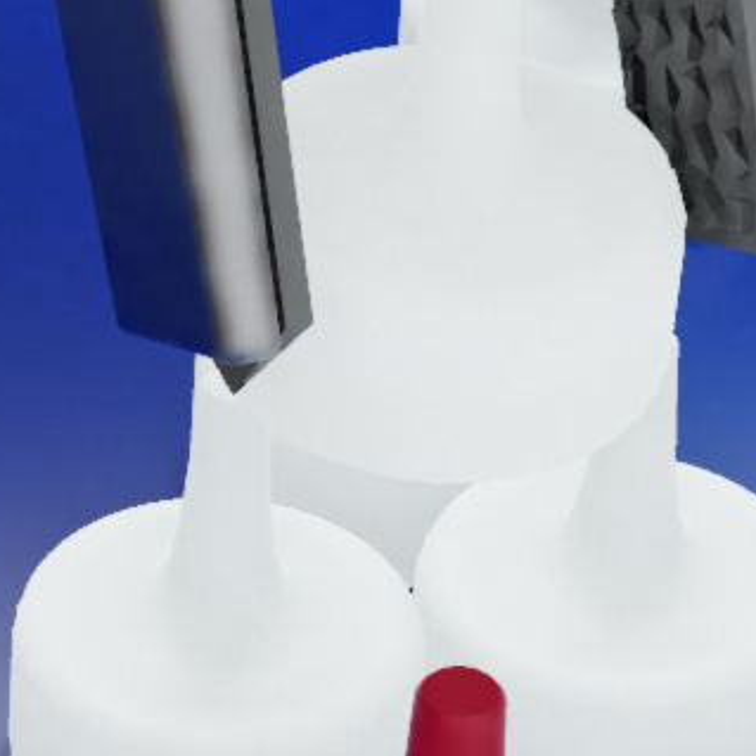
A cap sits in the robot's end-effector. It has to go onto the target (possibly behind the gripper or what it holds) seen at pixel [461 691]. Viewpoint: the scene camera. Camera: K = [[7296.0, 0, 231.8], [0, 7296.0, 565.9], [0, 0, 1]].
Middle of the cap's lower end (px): (435, 329)
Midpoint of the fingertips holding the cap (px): (482, 279)
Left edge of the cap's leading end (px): (201, 305)
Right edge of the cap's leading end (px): (669, 353)
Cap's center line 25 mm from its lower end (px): (467, 51)
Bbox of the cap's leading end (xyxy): [201, 180, 669, 485]
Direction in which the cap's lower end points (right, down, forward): [-0.07, 0.74, 0.67]
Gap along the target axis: 33.5 mm
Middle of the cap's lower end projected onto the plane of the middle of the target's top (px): (407, 690)
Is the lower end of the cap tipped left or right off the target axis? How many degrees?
Left, 1.5 degrees
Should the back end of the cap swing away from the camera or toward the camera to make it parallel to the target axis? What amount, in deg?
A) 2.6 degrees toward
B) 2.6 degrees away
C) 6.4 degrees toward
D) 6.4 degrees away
B
